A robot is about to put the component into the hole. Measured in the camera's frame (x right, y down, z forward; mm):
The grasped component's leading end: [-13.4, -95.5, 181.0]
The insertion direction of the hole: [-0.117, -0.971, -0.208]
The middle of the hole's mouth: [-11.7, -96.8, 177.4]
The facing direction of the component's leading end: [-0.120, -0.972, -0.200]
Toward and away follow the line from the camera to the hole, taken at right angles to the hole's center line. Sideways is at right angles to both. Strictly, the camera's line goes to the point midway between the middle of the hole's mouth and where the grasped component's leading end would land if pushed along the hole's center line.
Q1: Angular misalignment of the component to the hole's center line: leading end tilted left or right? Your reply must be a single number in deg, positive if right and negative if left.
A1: 0

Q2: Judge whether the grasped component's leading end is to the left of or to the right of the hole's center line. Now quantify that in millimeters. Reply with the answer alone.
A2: left, 1.8 mm

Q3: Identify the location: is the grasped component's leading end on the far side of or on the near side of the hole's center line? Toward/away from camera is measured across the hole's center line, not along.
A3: far side

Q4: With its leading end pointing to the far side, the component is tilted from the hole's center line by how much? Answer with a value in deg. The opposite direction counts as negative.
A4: 0
